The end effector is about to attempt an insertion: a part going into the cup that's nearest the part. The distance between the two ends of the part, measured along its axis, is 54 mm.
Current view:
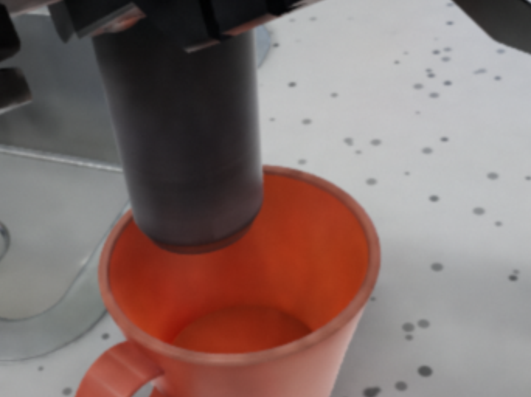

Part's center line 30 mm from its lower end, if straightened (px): (182, 81)
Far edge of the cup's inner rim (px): (225, 170)
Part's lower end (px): (199, 217)
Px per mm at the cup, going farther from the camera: 3.4

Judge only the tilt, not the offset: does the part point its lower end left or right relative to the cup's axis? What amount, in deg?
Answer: Right, 0.9°

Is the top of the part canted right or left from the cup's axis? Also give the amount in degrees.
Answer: Left, 0.9°
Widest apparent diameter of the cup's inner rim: 262 px
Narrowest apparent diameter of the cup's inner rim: 181 px
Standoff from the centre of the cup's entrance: 2.2 mm
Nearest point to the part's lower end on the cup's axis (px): (234, 243)
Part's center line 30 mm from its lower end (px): (179, 77)
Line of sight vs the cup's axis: 47.6°

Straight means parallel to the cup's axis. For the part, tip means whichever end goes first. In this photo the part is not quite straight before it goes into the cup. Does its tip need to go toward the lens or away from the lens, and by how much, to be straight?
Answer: Away from the lens, 2.9°

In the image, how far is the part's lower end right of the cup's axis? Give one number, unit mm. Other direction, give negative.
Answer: -6.6

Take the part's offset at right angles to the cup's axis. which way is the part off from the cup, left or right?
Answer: left
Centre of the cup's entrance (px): (234, 251)
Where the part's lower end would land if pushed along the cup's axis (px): (200, 226)

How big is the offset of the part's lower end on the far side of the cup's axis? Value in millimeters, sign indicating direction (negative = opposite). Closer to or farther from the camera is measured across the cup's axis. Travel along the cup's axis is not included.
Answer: 9.3

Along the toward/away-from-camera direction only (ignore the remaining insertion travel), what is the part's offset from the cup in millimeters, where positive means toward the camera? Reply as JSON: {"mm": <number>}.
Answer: {"mm": -9.3}
